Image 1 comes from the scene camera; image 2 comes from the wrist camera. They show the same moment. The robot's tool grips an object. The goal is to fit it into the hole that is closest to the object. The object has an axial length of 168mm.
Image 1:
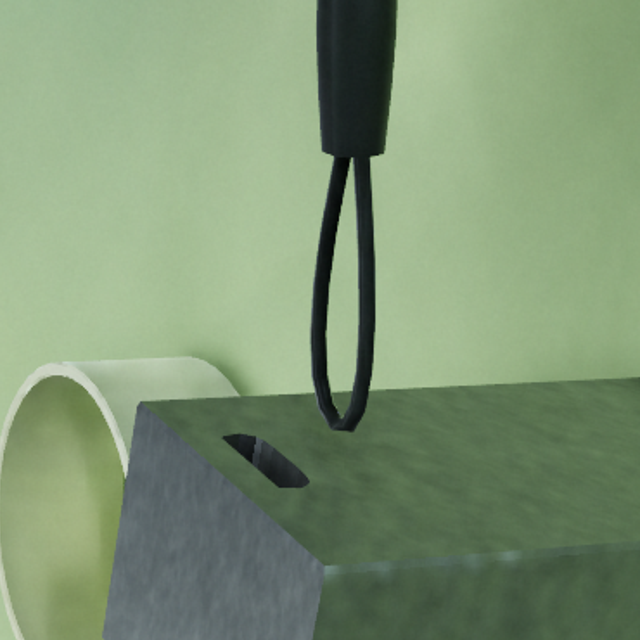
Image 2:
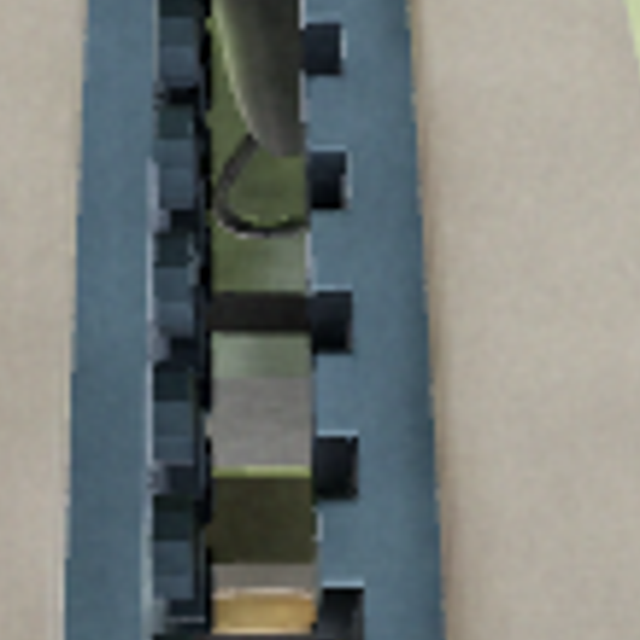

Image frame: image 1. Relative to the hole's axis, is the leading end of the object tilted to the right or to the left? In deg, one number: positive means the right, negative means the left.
6

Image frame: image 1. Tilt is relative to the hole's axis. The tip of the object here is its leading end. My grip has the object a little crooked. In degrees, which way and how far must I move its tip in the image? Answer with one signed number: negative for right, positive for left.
6°

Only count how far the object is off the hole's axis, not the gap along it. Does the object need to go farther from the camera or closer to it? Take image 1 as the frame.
Closer to the camera, by 2.9 mm.

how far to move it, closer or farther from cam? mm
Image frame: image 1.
closer, 2.9 mm

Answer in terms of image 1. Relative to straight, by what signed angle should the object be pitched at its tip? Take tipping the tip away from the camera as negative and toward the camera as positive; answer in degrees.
+3°

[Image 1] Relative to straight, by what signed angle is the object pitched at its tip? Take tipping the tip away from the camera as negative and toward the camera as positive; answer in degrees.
-3°
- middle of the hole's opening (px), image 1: (268, 460)
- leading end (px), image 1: (337, 431)
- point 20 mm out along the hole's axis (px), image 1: (308, 236)
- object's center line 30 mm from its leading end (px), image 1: (364, 88)
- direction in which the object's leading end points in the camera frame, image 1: [-0.02, 0.89, 0.46]
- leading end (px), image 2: (267, 232)
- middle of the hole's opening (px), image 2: (260, 312)
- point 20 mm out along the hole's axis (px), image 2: (271, 203)
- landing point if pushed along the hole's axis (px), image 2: (265, 245)
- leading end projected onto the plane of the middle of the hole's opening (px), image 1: (332, 458)
